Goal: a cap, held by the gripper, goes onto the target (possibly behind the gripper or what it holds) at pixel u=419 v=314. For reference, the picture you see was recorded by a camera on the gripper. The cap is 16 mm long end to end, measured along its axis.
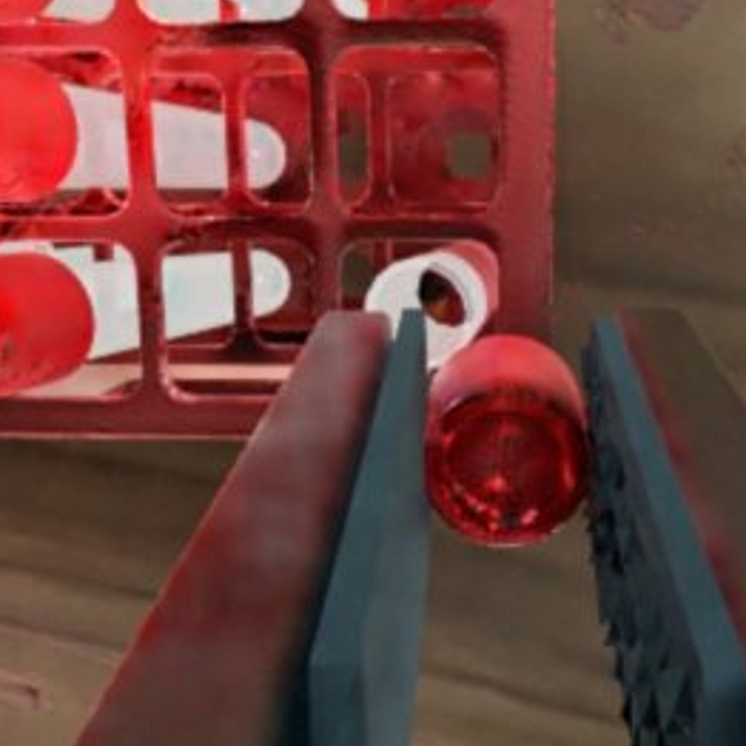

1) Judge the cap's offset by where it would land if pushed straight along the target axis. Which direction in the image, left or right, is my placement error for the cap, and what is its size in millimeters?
Right, 8.9 mm
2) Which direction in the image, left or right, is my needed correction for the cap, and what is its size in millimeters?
Left, 8.9 mm
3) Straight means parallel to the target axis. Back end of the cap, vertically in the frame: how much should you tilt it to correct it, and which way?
8°, up
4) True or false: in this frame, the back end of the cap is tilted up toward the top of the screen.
False
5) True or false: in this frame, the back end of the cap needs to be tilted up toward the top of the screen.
True
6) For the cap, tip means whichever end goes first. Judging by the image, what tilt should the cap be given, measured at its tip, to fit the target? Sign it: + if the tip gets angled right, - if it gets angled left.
4°
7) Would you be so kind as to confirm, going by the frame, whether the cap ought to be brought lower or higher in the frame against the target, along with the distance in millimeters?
Higher, 8.1 mm
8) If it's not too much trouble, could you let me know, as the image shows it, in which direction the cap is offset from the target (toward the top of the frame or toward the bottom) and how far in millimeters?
Toward the bottom of the frame, 8.1 mm
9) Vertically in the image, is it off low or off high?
Low
